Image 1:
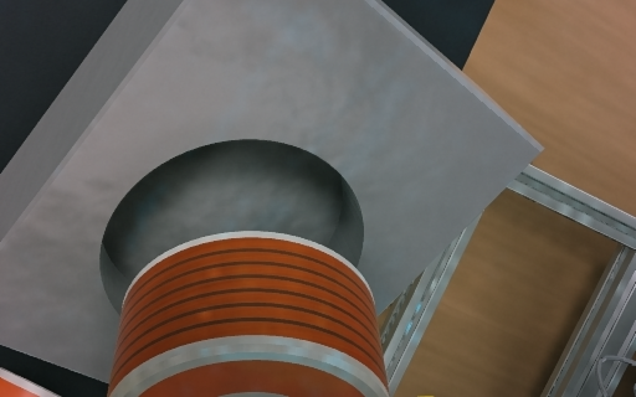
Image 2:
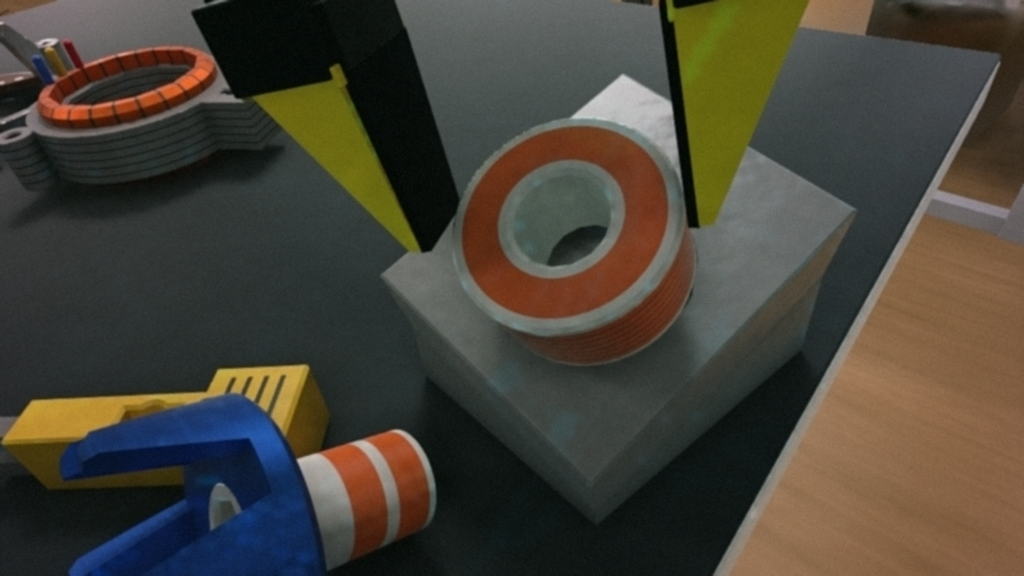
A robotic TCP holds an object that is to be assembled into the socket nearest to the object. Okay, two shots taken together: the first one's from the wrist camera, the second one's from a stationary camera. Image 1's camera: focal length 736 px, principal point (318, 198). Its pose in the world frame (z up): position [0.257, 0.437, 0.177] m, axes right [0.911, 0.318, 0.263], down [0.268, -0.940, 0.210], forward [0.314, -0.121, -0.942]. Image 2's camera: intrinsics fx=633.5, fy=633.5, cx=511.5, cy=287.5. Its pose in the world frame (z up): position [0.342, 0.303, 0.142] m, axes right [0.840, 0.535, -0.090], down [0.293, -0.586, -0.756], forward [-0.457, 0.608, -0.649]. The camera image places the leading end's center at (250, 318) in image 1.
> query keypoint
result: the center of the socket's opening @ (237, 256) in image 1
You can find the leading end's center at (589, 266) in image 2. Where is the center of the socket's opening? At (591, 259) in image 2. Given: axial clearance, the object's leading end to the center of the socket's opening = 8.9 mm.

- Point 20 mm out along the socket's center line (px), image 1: (259, 331)
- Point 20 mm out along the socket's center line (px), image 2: (587, 208)
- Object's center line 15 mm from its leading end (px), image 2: (571, 236)
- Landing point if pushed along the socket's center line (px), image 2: (591, 286)
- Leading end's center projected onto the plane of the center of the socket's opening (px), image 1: (241, 286)
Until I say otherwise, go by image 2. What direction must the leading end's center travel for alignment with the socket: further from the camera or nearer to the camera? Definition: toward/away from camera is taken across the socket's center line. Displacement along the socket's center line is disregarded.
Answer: Further
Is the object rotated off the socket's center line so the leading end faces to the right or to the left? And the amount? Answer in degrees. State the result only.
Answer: Right, 12°
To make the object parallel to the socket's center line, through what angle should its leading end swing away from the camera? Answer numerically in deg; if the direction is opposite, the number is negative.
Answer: -6
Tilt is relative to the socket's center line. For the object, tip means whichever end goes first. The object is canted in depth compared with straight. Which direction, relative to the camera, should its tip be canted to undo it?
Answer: Toward the camera
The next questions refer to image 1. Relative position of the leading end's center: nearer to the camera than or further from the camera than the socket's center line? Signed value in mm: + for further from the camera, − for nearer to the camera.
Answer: 7
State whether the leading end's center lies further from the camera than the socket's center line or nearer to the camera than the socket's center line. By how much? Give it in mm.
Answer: Further, 7 mm
